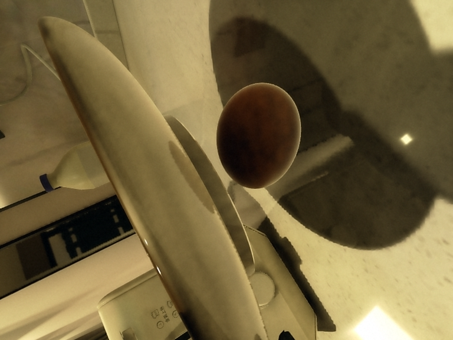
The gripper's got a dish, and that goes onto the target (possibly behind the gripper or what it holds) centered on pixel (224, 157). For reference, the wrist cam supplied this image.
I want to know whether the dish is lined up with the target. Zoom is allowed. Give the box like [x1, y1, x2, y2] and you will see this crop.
[90, 60, 350, 320]
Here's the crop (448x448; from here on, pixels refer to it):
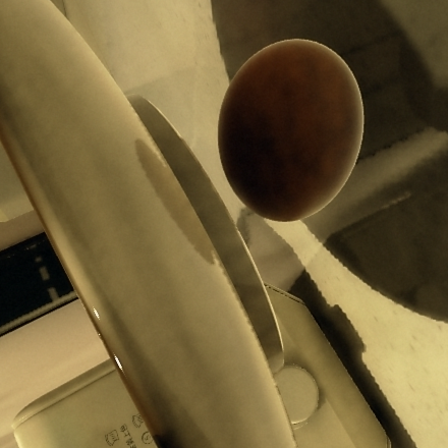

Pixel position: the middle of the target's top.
[232, 167]

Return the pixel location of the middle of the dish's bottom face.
[199, 236]

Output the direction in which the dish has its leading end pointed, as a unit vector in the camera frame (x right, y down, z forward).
[0.85, -0.43, 0.29]

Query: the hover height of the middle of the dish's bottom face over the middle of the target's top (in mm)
16 mm

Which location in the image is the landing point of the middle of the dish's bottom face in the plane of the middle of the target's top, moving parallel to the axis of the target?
[247, 212]

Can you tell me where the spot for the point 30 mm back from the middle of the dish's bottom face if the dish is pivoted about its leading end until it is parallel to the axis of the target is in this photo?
[101, 284]

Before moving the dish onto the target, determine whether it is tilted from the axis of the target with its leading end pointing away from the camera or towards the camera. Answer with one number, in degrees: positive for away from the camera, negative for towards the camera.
-1

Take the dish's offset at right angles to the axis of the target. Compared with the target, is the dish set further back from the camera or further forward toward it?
Further back

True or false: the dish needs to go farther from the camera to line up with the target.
False

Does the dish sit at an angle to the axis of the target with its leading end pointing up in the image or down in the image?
up

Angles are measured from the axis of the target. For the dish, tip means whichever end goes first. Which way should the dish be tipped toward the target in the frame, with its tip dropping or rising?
dropping

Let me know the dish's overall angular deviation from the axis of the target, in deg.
2 degrees
